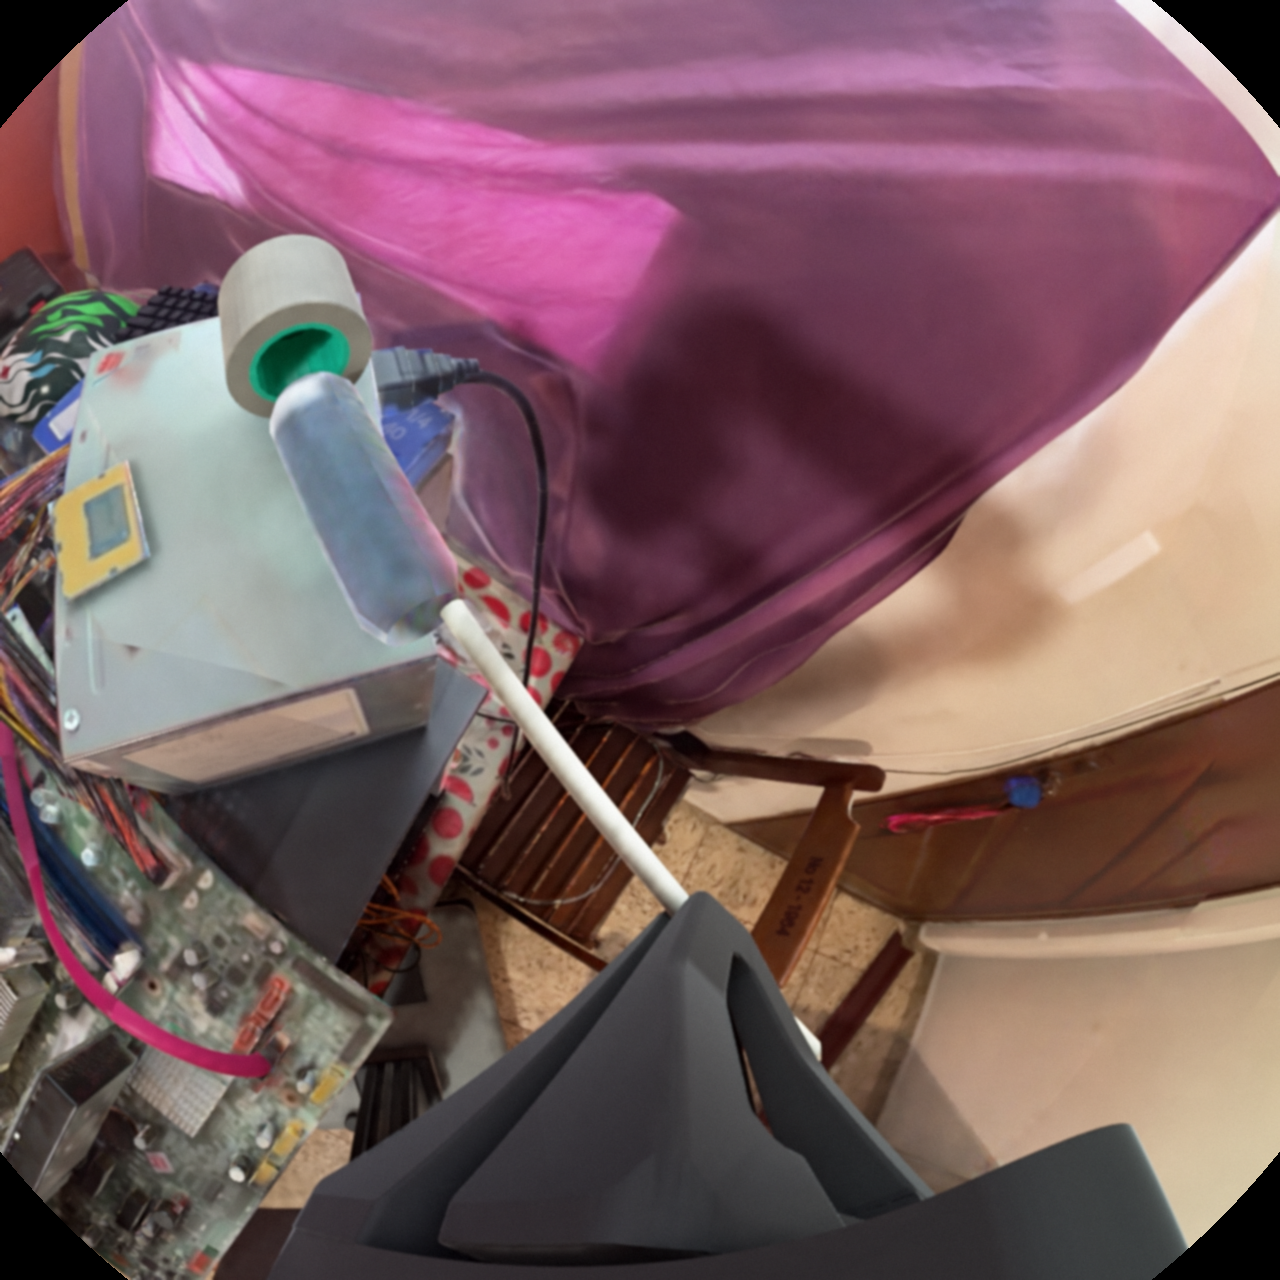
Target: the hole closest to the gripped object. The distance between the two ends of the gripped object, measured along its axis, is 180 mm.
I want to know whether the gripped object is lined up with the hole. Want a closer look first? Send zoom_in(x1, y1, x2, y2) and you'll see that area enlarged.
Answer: zoom_in(30, 130, 590, 690)
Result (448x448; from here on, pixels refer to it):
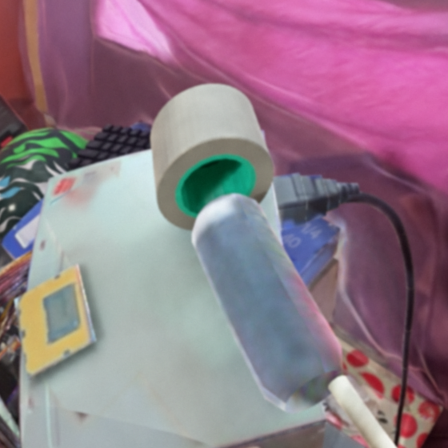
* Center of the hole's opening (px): (215,187)
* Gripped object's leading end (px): (222,216)
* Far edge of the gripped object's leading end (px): (228,236)
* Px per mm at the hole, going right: 3.2
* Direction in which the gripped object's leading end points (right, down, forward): [-0.59, -0.80, 0.11]
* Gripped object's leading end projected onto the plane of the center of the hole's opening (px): (214,187)
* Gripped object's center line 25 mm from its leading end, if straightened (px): (241,280)
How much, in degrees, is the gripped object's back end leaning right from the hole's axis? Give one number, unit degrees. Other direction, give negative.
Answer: 8
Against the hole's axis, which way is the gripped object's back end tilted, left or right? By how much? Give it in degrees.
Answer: 8° right
